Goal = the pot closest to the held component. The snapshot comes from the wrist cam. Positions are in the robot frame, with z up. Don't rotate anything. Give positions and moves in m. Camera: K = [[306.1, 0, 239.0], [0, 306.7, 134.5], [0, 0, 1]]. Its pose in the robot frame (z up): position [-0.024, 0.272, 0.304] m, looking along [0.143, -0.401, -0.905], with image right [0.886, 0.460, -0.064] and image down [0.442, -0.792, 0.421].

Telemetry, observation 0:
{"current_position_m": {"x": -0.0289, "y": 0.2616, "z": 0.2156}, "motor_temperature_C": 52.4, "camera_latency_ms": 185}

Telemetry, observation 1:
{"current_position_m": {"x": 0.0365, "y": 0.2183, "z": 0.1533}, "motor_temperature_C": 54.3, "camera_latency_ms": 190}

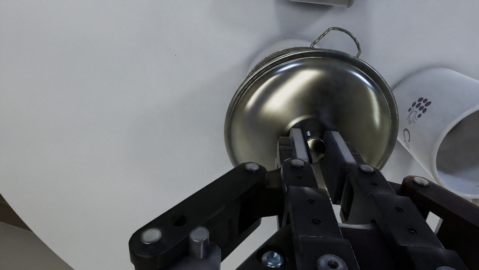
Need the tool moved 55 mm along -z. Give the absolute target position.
{"x": 0.0365, "y": 0.2183, "z": 0.0983}
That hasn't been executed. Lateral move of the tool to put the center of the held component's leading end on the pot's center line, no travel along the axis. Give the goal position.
{"x": 0.0429, "y": 0.2103, "z": 0.1533}
